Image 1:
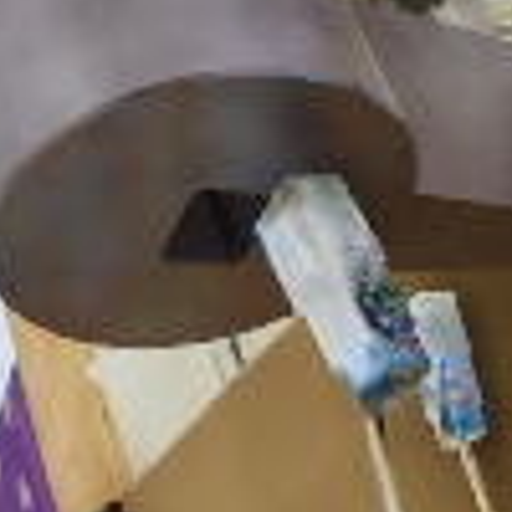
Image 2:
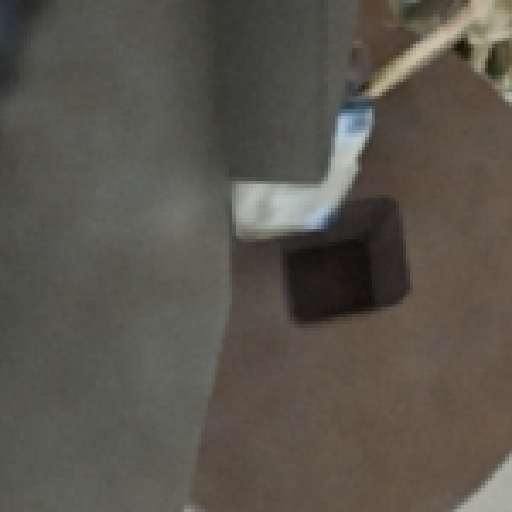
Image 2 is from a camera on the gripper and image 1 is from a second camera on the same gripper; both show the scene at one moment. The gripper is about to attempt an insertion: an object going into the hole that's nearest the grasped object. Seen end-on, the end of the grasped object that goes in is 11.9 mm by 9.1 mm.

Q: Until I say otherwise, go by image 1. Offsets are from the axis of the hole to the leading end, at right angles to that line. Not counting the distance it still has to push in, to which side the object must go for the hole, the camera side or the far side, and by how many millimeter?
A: To the far side, 0.8 mm.
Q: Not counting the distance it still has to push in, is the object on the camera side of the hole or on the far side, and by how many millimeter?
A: On the camera side, 0.8 mm.
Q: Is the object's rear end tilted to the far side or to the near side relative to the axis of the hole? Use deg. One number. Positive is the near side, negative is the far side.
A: -2
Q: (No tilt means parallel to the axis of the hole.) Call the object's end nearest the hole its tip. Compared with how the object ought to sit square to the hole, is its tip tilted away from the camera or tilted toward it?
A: Toward it
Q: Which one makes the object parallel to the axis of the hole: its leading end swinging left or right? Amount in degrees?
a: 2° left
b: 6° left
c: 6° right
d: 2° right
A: c
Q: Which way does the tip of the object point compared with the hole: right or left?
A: Left
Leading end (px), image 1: (295, 202)
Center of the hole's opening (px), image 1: (219, 228)
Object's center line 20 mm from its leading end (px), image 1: (366, 326)
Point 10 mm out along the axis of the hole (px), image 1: (245, 292)
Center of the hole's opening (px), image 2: (345, 258)
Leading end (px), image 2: (282, 194)
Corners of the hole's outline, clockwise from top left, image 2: (277, 214), (398, 192), (413, 302), (288, 328)
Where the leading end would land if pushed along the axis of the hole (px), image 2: (281, 196)
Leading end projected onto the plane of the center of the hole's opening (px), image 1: (293, 198)
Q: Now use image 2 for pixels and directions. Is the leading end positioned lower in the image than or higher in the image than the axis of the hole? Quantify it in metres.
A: 0.0057 m higher
